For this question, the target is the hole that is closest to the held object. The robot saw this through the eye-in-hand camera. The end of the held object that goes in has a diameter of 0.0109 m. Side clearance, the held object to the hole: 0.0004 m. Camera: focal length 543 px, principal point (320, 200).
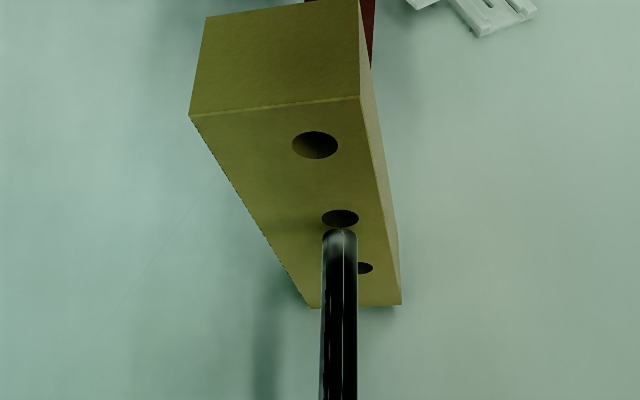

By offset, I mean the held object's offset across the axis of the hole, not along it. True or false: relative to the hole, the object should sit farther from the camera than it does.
False
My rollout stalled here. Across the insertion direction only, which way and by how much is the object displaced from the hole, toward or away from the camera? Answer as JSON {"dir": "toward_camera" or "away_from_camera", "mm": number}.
{"dir": "away_from_camera", "mm": 2}
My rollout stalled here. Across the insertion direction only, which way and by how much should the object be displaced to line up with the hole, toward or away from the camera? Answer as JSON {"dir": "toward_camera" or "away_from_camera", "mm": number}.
{"dir": "toward_camera", "mm": 2}
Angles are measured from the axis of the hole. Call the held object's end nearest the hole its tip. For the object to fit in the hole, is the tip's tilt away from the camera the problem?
No
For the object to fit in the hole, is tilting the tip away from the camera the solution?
Yes
